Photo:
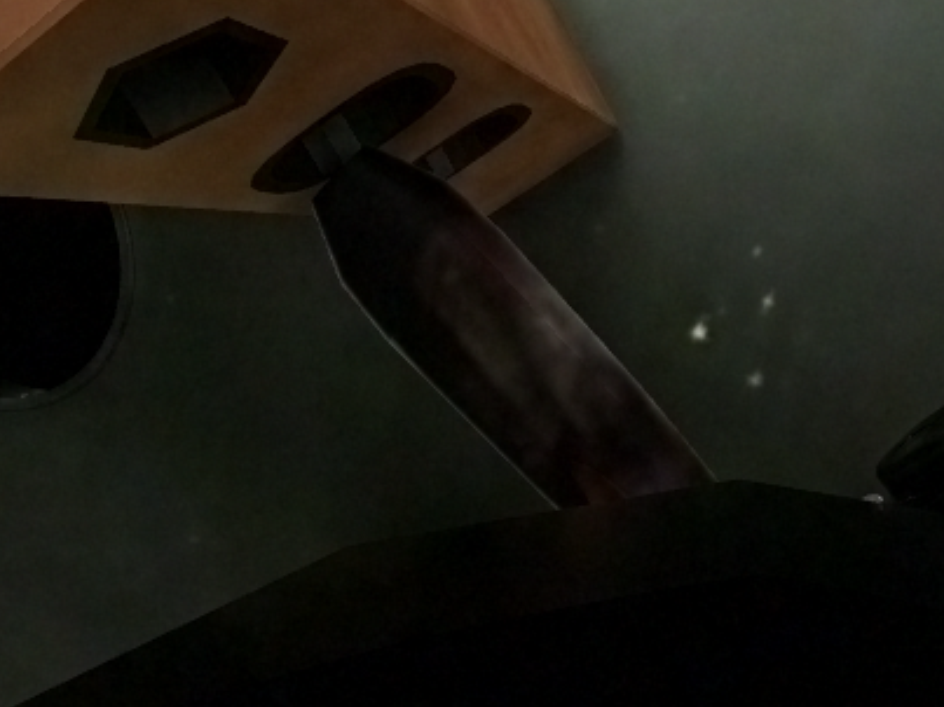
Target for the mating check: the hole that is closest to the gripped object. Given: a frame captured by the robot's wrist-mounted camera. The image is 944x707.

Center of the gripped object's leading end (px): [340, 172]
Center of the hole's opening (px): [355, 131]
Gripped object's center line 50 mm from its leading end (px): [589, 453]
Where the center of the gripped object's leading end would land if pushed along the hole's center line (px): [331, 157]
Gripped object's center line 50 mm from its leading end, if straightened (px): [539, 498]
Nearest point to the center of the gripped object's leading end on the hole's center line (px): [364, 146]
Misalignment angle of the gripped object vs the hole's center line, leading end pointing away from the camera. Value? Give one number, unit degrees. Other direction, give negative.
-8
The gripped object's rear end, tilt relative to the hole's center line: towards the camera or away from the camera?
Away
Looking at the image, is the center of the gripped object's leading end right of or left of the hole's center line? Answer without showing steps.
Left
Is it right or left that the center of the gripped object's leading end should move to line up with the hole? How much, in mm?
Right, 4.3 mm
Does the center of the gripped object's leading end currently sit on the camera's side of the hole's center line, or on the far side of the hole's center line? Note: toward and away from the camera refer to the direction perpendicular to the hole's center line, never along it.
Far side
